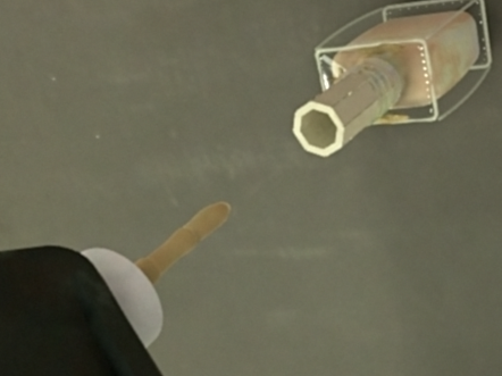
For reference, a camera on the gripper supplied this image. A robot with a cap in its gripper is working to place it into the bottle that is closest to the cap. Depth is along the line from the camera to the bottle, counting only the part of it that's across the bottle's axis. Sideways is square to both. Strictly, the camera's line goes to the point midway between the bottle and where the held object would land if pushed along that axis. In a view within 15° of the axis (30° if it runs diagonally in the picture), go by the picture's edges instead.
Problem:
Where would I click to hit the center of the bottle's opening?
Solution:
(318, 129)
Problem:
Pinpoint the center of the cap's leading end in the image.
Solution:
(223, 206)
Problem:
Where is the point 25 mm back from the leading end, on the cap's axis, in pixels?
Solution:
(125, 289)
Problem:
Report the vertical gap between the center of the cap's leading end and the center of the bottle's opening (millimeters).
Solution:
39 mm
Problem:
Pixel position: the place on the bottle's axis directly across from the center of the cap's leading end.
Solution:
(206, 218)
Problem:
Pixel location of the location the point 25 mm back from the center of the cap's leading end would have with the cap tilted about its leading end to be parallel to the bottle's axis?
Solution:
(123, 287)
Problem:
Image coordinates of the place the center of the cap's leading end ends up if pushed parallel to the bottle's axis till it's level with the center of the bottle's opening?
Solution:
(335, 118)
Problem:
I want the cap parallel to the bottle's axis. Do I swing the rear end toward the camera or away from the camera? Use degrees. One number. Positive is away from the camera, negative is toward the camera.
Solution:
0.2
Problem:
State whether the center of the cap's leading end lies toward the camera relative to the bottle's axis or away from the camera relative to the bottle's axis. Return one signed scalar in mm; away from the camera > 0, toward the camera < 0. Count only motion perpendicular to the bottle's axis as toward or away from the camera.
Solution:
-5
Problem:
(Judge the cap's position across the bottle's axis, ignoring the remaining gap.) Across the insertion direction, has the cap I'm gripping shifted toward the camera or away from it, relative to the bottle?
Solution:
It has shifted toward the camera.
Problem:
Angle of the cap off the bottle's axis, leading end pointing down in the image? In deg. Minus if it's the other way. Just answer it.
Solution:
-1.1
